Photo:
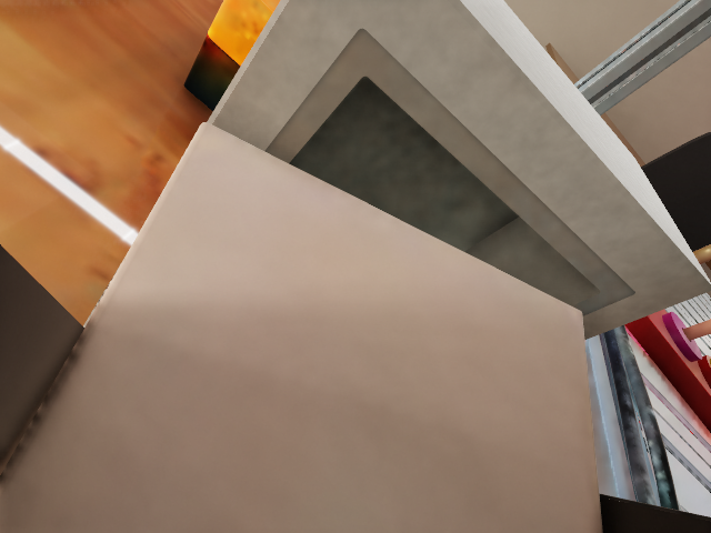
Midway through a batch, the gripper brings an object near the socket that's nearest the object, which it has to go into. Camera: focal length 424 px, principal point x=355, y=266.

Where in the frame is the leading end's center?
x=329, y=303

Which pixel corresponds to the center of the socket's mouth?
x=378, y=285

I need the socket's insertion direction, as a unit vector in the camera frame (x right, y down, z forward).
[0.14, -0.70, 0.70]

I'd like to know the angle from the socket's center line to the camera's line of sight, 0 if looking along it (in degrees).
48°

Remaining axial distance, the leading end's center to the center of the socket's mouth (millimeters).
10.5 mm

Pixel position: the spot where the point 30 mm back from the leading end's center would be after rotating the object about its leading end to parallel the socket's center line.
x=290, y=470

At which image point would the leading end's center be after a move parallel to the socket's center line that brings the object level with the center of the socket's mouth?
x=339, y=264

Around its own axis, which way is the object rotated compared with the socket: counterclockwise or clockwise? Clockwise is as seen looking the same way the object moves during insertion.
counterclockwise

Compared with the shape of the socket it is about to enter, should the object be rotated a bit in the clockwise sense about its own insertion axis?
Yes

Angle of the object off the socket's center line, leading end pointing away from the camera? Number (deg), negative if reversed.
-13

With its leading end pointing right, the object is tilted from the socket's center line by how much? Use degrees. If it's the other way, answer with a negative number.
2

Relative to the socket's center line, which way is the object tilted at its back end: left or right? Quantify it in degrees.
left, 2°

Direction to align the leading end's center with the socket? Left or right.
right

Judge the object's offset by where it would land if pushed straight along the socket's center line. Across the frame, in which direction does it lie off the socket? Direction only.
left

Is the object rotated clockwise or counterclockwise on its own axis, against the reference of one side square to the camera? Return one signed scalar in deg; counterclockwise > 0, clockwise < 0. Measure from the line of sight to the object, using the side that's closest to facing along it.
-19

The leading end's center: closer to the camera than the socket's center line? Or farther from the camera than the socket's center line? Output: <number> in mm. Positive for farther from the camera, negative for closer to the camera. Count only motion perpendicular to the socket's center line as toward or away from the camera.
-4.3

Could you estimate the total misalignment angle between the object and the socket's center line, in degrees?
13°
